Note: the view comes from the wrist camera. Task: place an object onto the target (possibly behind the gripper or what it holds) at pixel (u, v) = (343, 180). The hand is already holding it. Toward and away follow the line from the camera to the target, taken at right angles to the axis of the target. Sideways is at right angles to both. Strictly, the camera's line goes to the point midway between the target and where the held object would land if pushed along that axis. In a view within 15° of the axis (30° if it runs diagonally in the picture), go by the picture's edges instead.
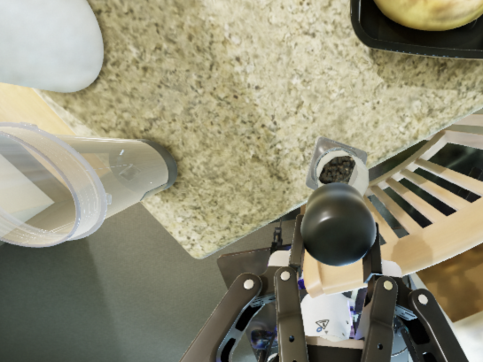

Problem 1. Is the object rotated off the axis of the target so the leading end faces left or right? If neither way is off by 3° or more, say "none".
Right

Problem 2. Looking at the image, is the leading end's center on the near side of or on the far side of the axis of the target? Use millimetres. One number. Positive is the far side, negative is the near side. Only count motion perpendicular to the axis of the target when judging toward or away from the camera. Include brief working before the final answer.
Leading end at (335, 210), target at (343, 180)
Gap along the axis ≈ 7.2 mm
Pushed straight on, it lands at (334, 207)
Its miss has a component of 21.2 px to the far side
Scale that way ≈ 1.22 px/mm
Offset = 21.2 / 1.22 = 17.4 mm
=> 17.4

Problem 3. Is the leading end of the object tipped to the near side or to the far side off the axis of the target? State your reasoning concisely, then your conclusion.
Leading end at (335, 210)
30 mm back along its center line: (338, 233)
If it were straight, that would be at (340, 226)
The difference has a component of 5.5 px to the far side
At about 1.4 px/mm, that's 5.5 / 1.4 = 3.9 mm
Its rear end leans asin(3.9 / 30) = 7° that way, so its leading end points to the near side
=> Near side

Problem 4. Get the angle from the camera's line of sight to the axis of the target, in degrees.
14°

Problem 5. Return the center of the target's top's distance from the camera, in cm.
16.1 cm

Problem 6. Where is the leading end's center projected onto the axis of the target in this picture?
(344, 182)
